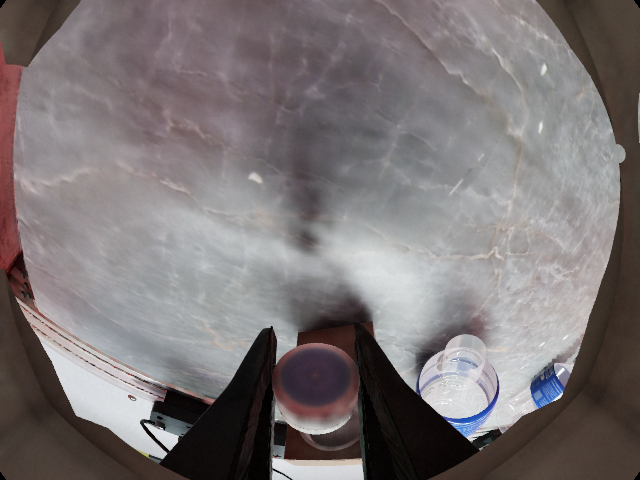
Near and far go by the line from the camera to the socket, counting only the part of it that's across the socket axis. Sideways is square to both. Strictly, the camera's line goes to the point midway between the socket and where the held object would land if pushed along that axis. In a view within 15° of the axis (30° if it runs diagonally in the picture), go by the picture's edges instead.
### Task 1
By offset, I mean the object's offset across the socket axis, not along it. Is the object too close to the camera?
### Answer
Yes.
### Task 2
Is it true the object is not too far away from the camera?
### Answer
Yes
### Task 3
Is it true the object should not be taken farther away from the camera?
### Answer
No
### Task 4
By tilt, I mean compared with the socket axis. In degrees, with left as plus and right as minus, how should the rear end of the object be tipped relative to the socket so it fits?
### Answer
+13°
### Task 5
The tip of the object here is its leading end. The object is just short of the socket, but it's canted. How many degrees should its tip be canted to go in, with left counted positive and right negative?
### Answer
-13°
